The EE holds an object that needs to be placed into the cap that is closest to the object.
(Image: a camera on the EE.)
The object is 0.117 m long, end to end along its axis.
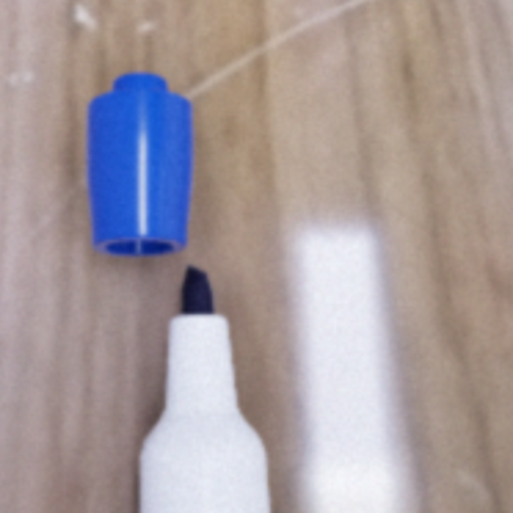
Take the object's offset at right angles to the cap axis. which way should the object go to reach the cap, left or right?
left
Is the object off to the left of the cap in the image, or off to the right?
It's off to the right.
